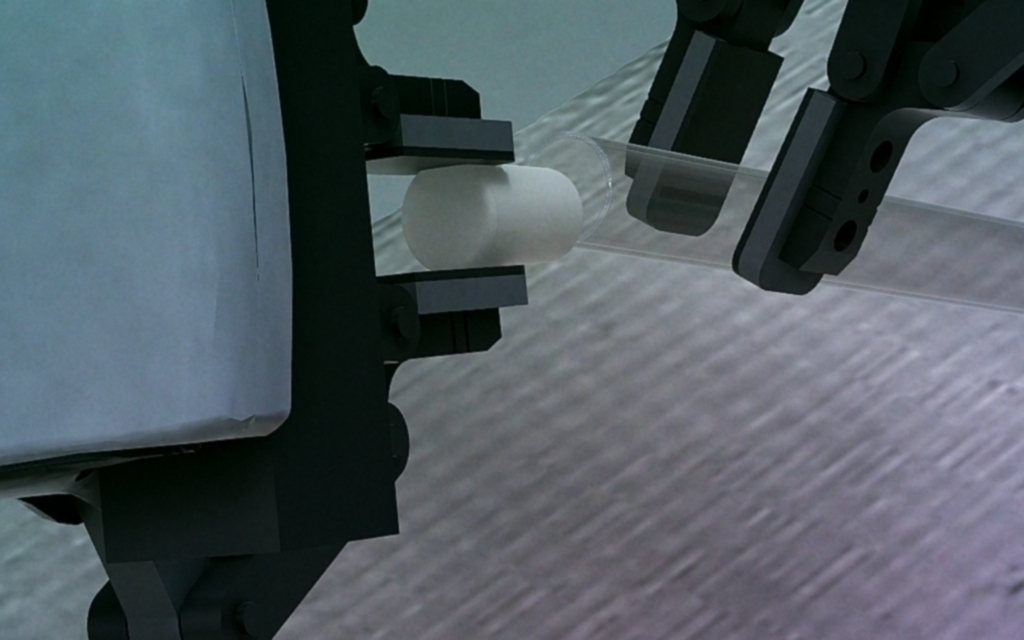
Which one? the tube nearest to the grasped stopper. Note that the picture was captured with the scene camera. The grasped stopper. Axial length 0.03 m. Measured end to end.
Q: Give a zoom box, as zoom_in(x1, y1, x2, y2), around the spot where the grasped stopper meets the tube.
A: zoom_in(390, 50, 710, 370)
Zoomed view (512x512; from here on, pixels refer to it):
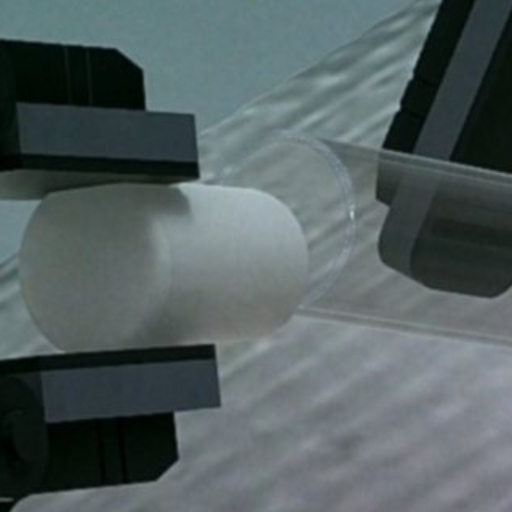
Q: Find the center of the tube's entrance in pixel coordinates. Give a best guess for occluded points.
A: [276, 221]
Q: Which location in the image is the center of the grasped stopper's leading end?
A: [251, 264]
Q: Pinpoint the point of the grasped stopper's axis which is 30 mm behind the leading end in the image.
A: [87, 268]
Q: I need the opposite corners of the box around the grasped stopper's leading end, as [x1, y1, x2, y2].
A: [189, 189, 313, 339]
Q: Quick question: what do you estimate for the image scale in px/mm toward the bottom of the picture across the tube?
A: 9.2
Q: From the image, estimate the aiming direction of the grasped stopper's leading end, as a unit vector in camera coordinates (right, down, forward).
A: [0.57, -0.04, 0.82]
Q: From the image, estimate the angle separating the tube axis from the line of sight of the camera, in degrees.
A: 35 deg
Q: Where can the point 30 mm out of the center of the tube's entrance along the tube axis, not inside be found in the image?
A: [113, 192]
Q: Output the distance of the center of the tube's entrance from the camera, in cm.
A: 61.7 cm
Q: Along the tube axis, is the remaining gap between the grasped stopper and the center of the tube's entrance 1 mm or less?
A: No
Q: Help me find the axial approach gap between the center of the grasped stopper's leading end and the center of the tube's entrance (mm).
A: 6.2 mm
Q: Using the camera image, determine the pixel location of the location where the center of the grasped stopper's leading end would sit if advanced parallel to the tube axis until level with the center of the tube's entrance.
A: [283, 269]
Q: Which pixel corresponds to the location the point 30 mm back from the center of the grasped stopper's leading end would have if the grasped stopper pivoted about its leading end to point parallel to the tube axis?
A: [85, 236]
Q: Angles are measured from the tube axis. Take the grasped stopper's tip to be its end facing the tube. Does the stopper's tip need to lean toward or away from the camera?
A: It needs to lean toward the camera.
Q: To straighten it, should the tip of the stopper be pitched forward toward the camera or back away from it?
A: The tip should be pitched forward toward the camera.
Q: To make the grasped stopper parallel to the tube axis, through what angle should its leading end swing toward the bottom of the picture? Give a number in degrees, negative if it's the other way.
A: 6
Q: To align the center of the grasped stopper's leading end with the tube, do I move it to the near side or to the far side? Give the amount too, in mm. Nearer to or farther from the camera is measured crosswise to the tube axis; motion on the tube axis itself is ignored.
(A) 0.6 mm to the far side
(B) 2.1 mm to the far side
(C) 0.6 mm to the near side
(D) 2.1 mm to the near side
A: B
